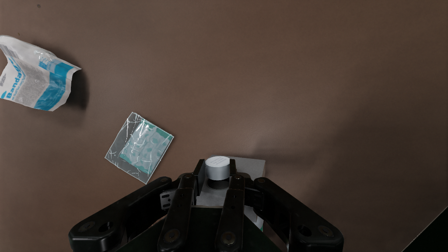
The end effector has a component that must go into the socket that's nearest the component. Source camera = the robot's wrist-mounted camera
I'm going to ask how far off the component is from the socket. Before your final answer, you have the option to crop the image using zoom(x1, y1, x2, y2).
zoom(160, 130, 260, 230)
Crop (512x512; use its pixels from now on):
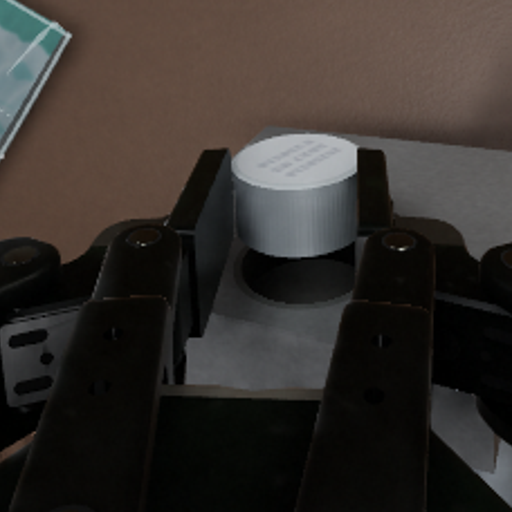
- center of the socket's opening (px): x=307, y=260
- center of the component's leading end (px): x=302, y=221
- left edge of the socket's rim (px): x=241, y=267
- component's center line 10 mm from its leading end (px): x=299, y=180
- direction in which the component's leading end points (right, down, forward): [0.04, 0.99, 0.16]
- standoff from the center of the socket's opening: 10 mm
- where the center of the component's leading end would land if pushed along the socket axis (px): x=304, y=261
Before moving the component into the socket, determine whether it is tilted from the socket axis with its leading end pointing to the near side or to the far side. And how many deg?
near side, 2°
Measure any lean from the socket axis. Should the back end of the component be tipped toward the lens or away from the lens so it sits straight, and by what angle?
Toward the lens, 2°
